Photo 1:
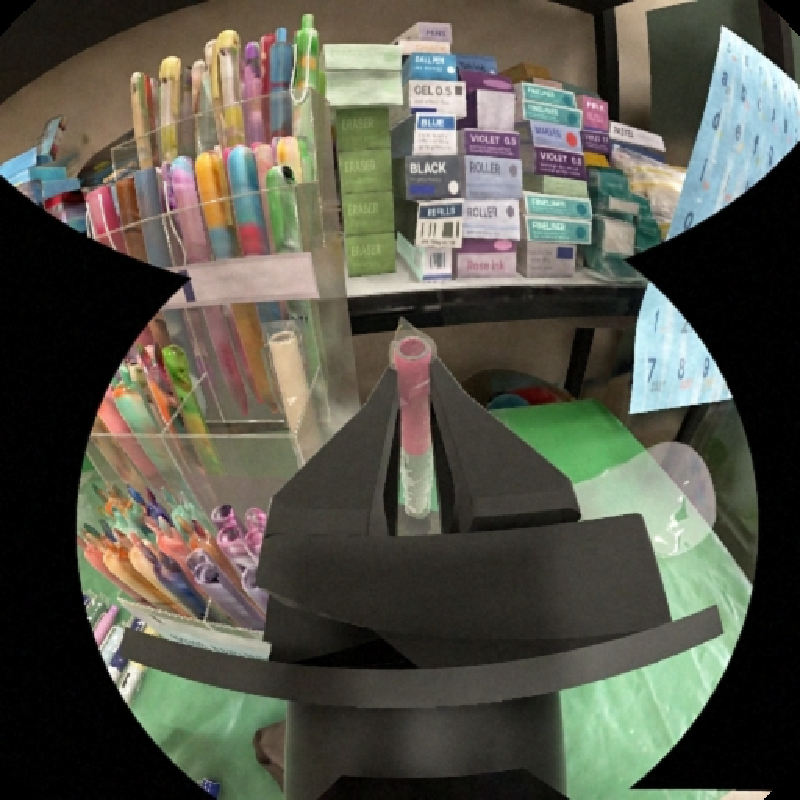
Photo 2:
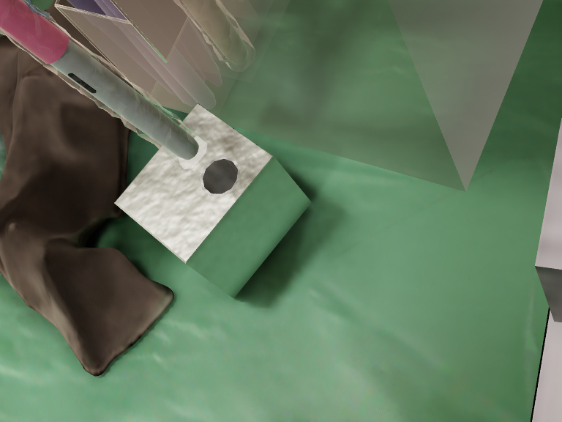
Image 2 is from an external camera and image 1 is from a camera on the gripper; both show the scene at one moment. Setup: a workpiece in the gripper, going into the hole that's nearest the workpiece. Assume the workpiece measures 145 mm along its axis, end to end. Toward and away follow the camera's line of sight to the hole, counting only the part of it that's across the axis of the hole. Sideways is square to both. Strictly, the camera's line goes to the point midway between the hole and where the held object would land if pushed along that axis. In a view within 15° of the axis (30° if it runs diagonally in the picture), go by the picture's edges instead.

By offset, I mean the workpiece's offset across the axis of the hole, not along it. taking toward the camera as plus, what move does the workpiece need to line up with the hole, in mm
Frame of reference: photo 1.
-3.0 mm

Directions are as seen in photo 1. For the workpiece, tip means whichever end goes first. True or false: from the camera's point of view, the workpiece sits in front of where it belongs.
True

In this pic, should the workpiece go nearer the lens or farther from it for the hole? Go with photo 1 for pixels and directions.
Farther

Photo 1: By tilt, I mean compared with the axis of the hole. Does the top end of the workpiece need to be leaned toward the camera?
No

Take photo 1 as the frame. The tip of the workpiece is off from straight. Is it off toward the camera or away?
away

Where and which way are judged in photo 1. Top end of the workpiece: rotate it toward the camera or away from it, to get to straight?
Away
